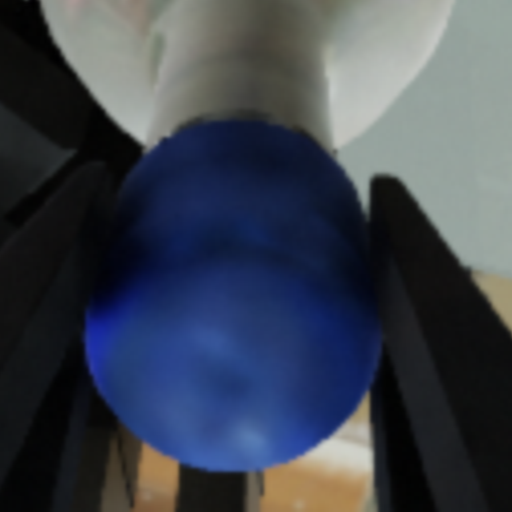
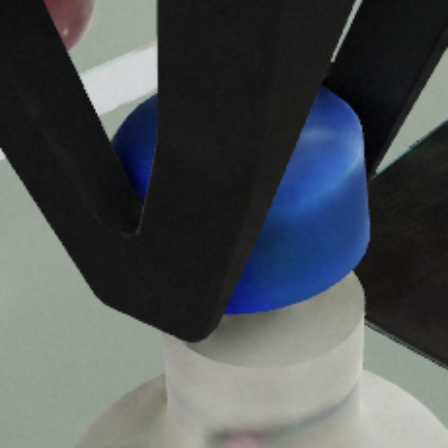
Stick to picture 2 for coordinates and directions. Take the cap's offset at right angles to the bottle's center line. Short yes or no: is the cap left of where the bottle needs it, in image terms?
Yes
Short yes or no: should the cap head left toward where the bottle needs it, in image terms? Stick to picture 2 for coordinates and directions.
No
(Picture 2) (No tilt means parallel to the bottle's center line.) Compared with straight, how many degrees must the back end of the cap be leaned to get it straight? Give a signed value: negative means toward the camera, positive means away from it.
-3°
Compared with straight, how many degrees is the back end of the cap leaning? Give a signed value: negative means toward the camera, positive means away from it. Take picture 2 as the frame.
+3°
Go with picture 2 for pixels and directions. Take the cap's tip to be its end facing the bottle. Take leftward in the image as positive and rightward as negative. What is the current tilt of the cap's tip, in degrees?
-5°
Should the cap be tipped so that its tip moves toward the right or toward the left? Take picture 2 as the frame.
Its tip should move toward the left.
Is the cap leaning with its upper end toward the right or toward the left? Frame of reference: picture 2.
Its upper end is leaning toward the left.
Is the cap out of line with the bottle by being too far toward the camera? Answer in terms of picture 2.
No
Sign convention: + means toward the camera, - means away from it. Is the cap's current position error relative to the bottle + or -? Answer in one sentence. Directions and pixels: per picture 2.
The error is -.
